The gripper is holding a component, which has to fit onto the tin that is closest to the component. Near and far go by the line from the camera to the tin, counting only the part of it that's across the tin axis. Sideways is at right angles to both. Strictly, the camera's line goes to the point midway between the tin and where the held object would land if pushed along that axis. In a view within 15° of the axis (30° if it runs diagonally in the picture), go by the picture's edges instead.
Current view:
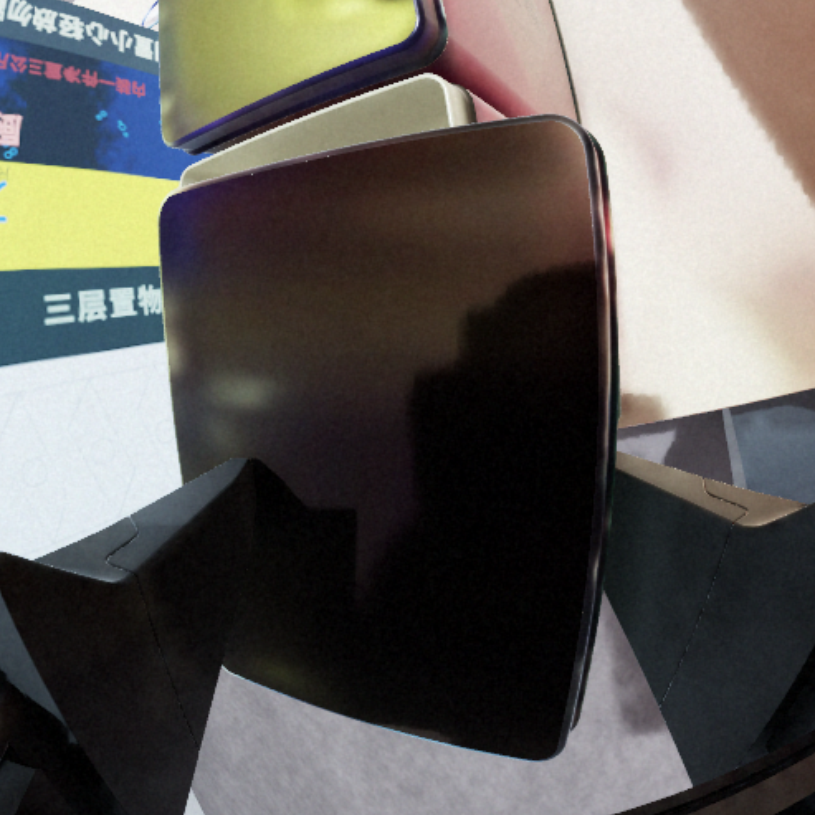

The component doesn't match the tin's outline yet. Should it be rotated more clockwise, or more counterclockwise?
It should be rotated more counterclockwise.
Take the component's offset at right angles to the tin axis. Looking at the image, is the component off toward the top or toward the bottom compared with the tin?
It's off toward the bottom of the image.
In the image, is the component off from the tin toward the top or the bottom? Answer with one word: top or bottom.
bottom
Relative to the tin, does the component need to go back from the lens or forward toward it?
Back from the lens, 17.0 mm.
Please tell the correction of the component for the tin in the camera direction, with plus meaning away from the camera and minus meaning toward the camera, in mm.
+17.0 mm
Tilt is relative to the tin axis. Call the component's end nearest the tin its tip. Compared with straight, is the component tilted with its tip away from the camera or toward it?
It's tilted with its tip away from the camera.
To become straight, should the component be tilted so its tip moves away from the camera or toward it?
It should be tilted so its tip moves toward the camera.
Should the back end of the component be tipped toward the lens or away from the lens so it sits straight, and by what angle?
Away from the lens, 7°
